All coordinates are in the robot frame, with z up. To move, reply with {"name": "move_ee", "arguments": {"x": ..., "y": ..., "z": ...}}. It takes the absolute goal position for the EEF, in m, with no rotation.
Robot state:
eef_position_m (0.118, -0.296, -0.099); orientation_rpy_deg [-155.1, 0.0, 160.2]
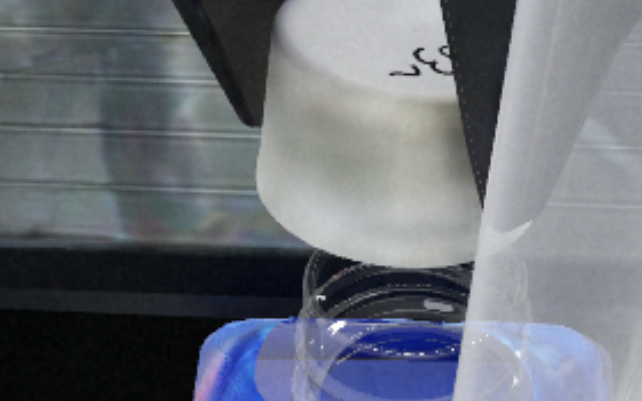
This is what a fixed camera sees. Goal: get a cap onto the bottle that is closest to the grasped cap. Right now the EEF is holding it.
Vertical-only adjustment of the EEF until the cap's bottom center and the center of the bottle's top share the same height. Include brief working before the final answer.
Now at (0.118, -0.296, -0.099)
Move by (0.000, 0.000, -0.017)
x: 0.118 + 0.000 = 0.118
y: -0.296 + 0.000 = -0.296
z: -0.099 - 0.017 = -0.116
So: {"name": "move_ee", "arguments": {"x": 0.118, "y": -0.296, "z": -0.116}}
